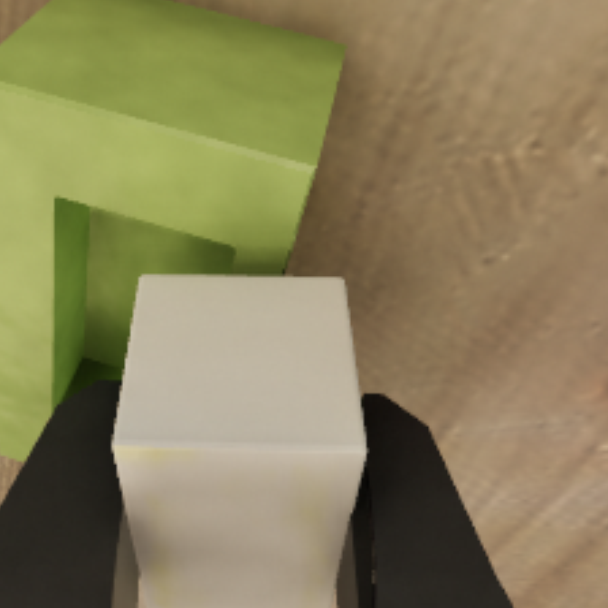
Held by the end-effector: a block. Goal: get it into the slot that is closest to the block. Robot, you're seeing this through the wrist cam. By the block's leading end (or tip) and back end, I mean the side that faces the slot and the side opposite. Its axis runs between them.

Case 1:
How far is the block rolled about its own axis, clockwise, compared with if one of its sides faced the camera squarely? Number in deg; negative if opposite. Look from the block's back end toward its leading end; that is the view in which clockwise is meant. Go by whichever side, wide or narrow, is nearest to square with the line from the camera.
-0.1
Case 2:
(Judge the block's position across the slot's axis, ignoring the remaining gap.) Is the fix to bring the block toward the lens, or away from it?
Away from the lens, 6 mm.
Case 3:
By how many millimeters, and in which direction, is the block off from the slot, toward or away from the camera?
6 mm toward the camera
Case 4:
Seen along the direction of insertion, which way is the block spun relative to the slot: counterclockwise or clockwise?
It's spun counterclockwise.
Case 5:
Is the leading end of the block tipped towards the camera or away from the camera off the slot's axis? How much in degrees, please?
0.7° towards
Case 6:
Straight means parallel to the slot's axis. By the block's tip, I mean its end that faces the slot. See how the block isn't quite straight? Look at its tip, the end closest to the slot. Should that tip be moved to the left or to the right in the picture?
Right
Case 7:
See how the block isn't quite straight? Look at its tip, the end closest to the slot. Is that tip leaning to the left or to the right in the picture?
Left
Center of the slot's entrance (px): (130, 345)
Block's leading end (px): (240, 393)
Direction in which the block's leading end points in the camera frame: [0.03, -0.66, 0.75]
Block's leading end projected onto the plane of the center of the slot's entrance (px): (247, 367)
